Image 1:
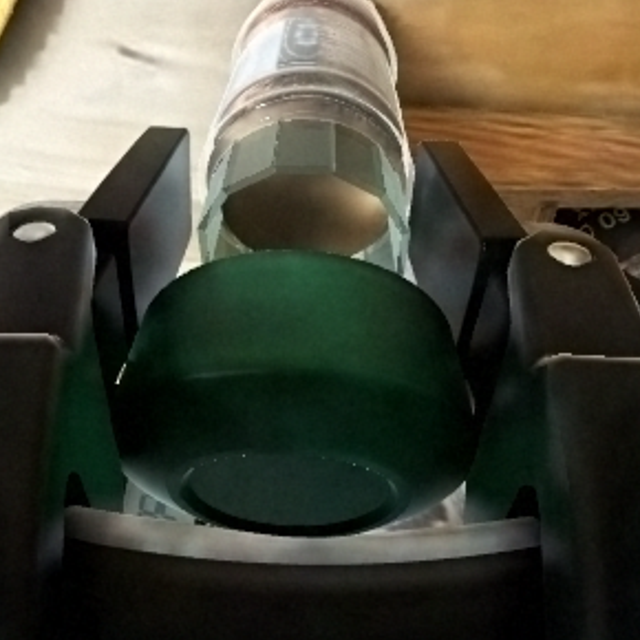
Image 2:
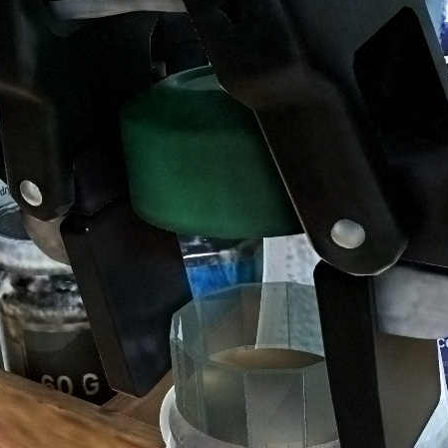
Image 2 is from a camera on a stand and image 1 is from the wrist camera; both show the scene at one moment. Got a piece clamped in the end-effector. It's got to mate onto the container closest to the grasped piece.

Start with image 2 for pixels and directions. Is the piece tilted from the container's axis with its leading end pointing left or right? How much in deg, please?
0°

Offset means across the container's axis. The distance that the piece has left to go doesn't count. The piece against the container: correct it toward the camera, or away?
away
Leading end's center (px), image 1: (295,363)
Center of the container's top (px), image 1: (303,253)
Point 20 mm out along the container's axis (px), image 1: (298,349)
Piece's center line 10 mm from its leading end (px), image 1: (292,429)
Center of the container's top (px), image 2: (268,322)
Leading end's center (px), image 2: (255,194)
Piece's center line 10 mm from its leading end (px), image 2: (251,133)
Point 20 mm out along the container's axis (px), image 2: (262,214)
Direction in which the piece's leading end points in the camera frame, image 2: [0.12, 0.94, 0.31]
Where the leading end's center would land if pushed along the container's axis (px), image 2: (262,329)
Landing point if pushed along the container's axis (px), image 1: (301,240)
